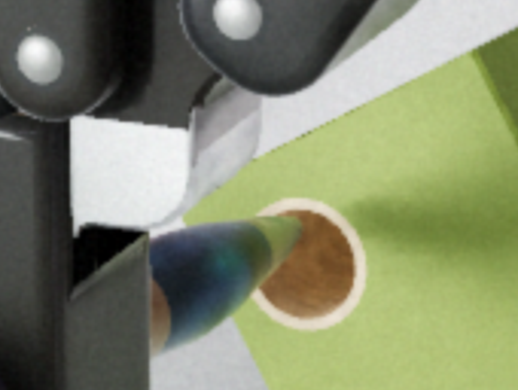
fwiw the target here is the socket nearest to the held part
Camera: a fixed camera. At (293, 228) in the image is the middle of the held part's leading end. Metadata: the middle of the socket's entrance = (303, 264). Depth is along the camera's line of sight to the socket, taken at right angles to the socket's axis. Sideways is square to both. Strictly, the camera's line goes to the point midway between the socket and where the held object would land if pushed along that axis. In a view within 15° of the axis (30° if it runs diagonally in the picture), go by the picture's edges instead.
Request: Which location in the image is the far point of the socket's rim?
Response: (259, 289)

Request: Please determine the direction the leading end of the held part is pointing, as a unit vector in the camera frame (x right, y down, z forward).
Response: [0.44, -0.12, 0.89]

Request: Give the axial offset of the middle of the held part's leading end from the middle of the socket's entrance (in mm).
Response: 7.6

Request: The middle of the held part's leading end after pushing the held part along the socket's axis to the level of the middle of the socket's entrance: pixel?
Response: (318, 213)

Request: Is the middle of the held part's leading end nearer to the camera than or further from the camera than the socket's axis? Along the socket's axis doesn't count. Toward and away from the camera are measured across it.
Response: nearer

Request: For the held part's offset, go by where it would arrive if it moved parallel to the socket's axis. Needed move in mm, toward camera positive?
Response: -4.8 mm

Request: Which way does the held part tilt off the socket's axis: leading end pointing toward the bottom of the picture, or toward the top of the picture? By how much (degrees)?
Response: 0.9 degrees down
